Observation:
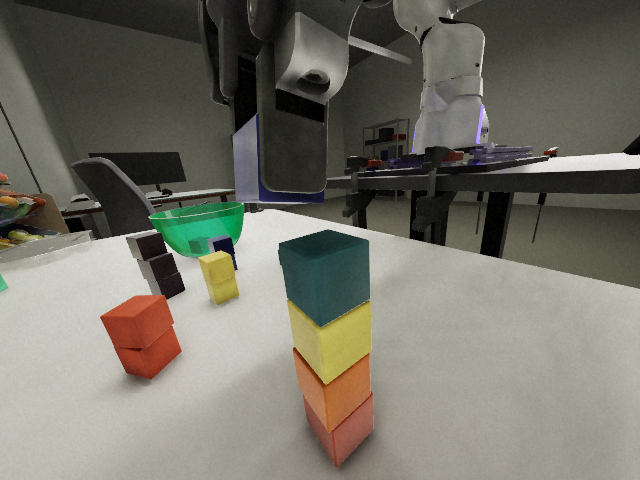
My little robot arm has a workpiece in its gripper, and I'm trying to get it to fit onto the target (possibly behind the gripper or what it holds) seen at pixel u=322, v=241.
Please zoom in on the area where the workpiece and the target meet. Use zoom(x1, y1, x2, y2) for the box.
zoom(160, 130, 420, 390)
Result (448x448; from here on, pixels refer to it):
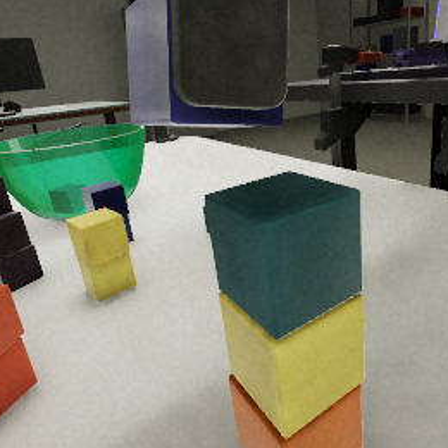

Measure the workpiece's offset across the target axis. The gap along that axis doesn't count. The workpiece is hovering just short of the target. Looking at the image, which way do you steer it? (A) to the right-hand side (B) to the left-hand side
A

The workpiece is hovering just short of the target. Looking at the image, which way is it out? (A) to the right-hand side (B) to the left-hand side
B

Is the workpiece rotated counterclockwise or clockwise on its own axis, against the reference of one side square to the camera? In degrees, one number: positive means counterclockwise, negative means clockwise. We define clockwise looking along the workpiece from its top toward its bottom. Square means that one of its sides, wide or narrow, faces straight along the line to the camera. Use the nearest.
26.4

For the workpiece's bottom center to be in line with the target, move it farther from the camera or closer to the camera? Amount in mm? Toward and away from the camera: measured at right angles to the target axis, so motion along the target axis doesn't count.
closer, 7.6 mm

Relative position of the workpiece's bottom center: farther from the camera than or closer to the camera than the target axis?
farther

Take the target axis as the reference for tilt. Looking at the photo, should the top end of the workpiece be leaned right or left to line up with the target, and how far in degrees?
Left, 6.6°

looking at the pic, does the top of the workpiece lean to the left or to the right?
right

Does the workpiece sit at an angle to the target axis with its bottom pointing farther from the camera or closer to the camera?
closer

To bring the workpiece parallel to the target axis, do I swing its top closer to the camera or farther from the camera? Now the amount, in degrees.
closer, 8.8°
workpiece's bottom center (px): (204, 125)
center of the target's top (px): (279, 191)
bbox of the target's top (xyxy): [201, 169, 363, 225]
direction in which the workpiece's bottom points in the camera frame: [-0.01, 0.99, 0.15]
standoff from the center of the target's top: 15.1 mm
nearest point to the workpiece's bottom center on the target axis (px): (273, 123)
